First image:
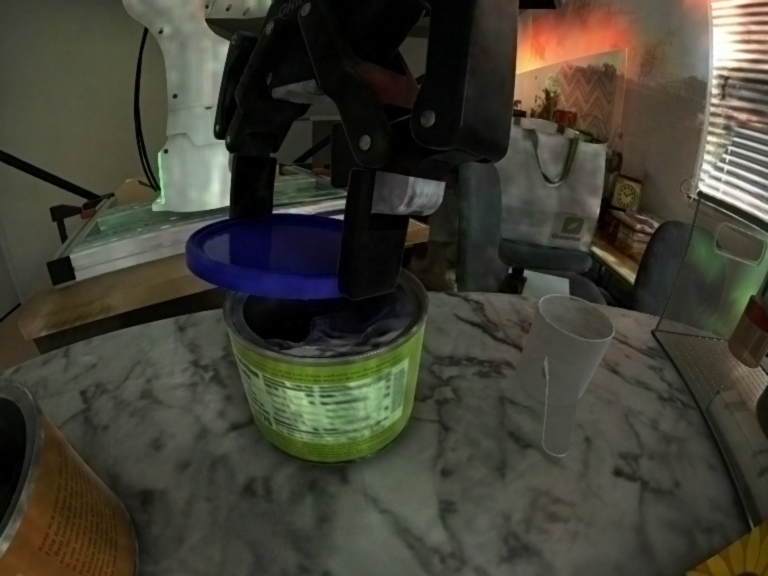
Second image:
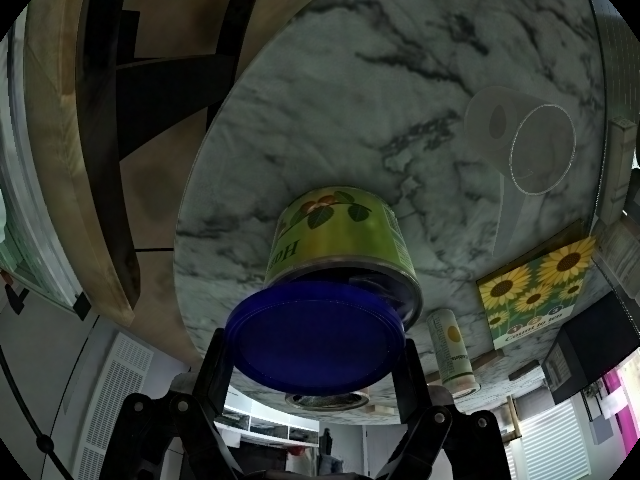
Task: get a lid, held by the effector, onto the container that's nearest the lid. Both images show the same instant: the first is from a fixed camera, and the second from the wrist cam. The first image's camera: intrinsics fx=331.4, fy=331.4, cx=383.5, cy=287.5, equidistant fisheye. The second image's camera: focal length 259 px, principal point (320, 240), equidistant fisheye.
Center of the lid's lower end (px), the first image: (293, 253)
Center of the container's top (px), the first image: (325, 291)
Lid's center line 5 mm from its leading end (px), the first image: (294, 241)
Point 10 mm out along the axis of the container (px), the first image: (324, 269)
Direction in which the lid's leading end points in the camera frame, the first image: [-0.14, 0.91, 0.39]
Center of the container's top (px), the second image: (341, 319)
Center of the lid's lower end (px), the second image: (313, 347)
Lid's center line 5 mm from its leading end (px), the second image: (313, 356)
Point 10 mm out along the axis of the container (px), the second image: (342, 336)
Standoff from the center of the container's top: 13.8 mm
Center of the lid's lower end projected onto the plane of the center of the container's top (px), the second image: (314, 323)
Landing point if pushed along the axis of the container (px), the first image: (296, 283)
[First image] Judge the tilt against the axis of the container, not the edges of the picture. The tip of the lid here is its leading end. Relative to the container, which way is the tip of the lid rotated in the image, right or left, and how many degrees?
Left, 6 degrees
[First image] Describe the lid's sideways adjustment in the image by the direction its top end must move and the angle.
Left, 6°
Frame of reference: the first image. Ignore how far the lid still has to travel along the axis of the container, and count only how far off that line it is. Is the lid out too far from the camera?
Yes
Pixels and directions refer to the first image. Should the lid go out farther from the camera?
No
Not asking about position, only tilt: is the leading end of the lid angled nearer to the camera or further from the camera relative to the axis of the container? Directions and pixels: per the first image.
Nearer
